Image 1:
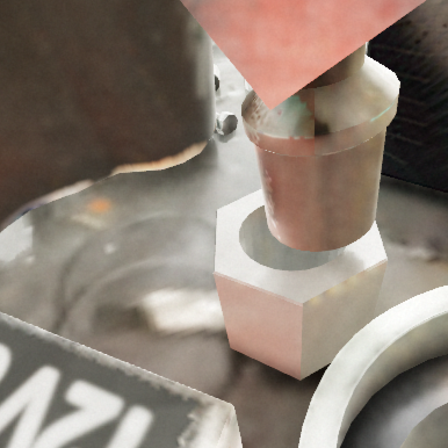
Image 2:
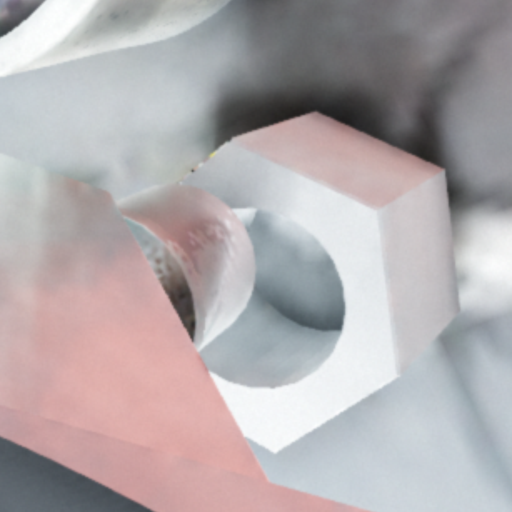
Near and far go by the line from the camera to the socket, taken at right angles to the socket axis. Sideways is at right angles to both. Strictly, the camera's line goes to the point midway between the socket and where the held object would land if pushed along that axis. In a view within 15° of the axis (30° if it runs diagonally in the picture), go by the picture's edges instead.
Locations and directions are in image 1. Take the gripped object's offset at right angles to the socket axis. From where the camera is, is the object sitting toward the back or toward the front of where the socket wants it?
front

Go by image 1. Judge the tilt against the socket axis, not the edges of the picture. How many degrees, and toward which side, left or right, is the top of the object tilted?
4 degrees, left

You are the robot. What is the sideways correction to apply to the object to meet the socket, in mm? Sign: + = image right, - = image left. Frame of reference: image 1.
-5 mm

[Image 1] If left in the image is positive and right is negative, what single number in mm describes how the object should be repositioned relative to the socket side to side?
+5 mm

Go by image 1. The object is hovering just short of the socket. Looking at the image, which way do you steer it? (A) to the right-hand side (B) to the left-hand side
B
